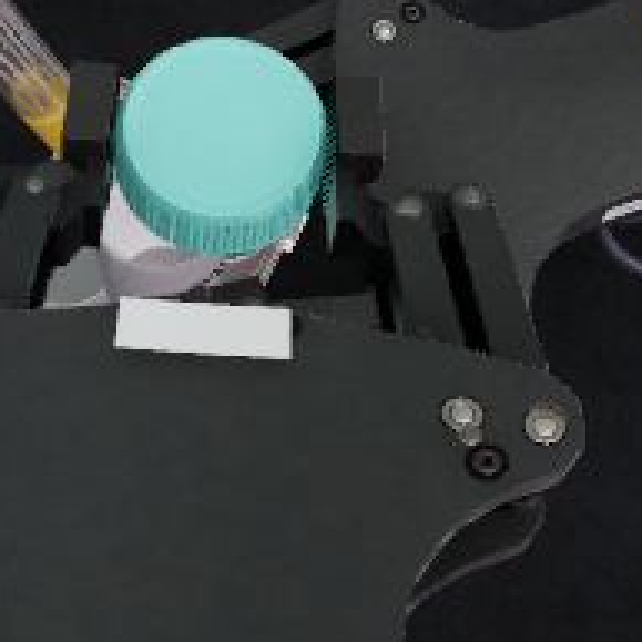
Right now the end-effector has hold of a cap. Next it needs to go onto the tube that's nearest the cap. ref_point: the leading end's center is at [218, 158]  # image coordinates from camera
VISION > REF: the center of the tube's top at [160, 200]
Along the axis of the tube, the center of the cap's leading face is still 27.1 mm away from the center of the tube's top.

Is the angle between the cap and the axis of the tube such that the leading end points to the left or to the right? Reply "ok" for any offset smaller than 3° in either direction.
ok

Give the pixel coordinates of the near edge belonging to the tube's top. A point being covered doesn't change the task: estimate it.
[155, 272]

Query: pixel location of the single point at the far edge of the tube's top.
[164, 130]

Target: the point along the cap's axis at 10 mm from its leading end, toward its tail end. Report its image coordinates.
[221, 134]

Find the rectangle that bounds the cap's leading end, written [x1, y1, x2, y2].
[114, 67, 321, 255]

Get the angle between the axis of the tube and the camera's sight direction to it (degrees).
18°

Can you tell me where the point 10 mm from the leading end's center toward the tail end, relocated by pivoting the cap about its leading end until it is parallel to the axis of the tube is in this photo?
[221, 137]

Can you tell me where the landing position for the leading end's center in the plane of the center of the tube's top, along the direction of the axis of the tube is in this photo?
[212, 206]
